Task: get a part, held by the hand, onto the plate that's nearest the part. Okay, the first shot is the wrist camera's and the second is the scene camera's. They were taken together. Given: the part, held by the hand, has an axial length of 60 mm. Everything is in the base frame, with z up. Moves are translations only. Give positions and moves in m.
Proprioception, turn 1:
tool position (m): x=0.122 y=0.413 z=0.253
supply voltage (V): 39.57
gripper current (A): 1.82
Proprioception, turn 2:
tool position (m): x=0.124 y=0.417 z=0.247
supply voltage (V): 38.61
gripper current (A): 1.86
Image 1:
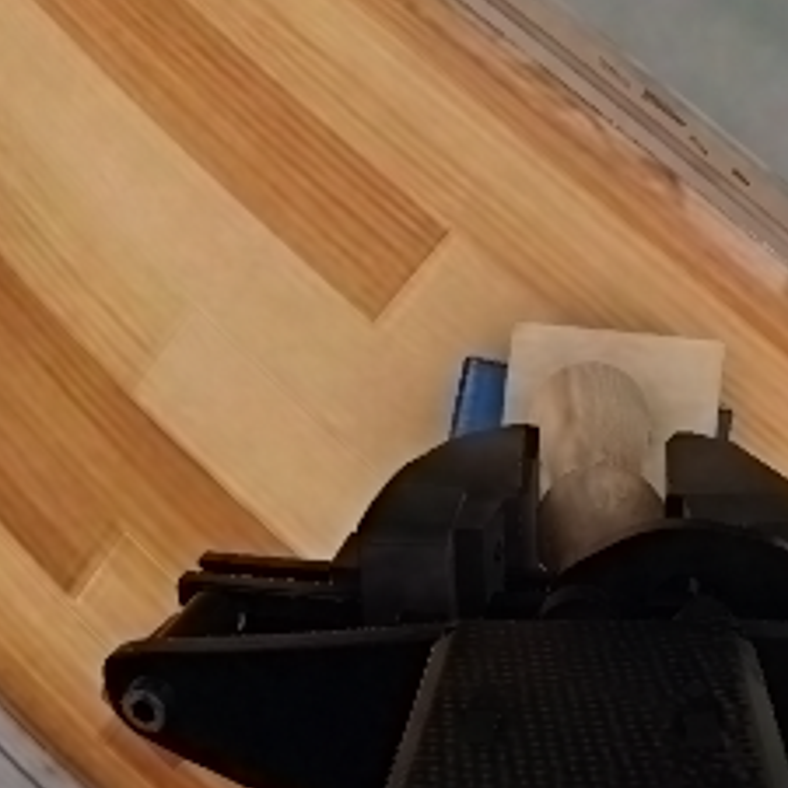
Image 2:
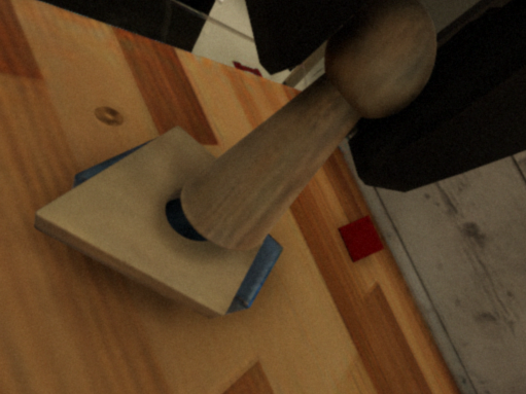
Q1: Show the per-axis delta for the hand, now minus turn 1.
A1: x=0.002 y=0.004 z=-0.006
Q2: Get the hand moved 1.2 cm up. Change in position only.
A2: x=0.000 y=0.000 z=0.012
